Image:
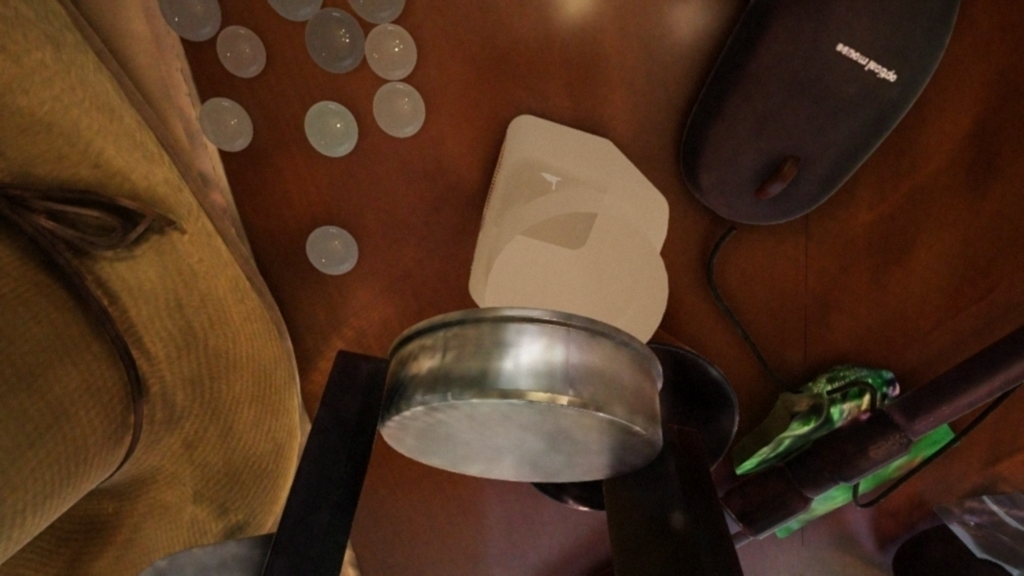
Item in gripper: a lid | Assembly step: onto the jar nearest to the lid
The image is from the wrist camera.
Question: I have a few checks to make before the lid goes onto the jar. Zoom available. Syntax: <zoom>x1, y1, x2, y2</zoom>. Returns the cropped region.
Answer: <zoom>290, 80, 720, 510</zoom>
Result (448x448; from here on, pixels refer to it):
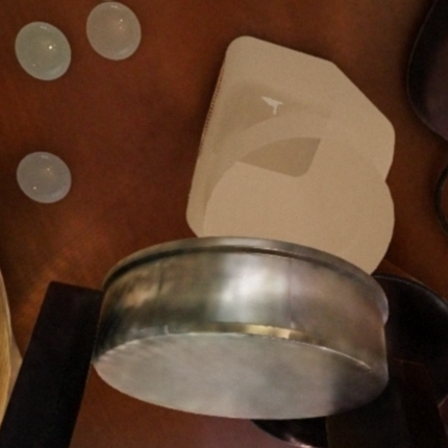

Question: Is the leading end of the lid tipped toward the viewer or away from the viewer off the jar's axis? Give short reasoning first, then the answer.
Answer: If it were straight, the lid would be seen about 36° from end-on
It's seen about 67° from end-on
Its back end leans 67 - 36 = 31° away from the viewer, so its leading end points toward the viewer
Answer: toward

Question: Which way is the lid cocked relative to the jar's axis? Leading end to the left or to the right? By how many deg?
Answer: right, 8 deg

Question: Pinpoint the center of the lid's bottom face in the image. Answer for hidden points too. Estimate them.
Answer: x=242, y=307

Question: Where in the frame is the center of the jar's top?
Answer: x=297, y=229

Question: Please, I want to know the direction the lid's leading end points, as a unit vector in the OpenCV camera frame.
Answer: [0.08, -0.84, 0.54]

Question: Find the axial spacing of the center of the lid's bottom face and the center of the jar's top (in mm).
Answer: 25.4 mm

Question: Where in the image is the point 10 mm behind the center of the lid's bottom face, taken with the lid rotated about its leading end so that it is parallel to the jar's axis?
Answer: x=243, y=350

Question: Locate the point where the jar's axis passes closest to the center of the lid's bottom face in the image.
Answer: x=314, y=305

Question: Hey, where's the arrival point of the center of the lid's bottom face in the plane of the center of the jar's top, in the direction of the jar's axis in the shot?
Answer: x=241, y=231

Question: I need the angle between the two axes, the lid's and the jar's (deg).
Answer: 31 deg
